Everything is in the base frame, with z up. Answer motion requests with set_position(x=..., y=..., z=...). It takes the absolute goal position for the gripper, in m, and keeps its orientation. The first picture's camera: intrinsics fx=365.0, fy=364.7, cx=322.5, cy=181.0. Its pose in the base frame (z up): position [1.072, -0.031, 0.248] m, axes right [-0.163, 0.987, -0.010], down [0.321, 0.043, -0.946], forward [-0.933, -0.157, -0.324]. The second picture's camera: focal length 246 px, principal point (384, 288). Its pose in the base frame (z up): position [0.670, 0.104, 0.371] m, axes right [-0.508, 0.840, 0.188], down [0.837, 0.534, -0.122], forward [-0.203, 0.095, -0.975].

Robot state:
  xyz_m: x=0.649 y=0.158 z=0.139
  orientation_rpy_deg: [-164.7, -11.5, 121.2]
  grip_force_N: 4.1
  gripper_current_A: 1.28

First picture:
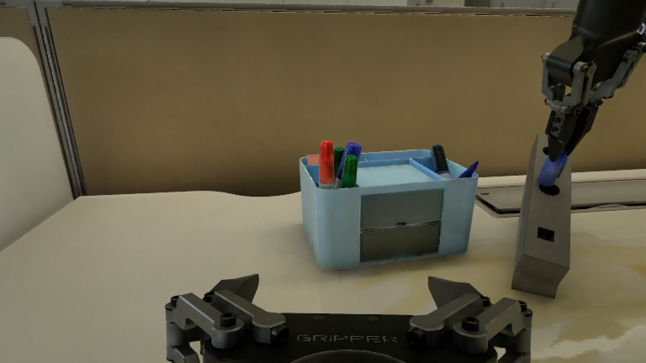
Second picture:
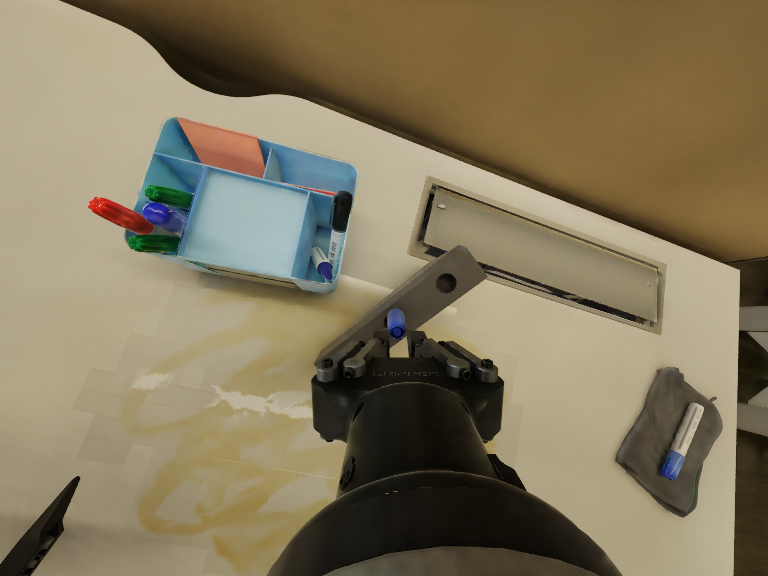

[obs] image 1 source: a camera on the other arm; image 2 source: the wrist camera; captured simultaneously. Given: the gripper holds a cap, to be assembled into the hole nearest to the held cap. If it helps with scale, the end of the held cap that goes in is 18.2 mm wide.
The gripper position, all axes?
x=0.649 y=0.158 z=0.139
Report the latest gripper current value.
1.28 A
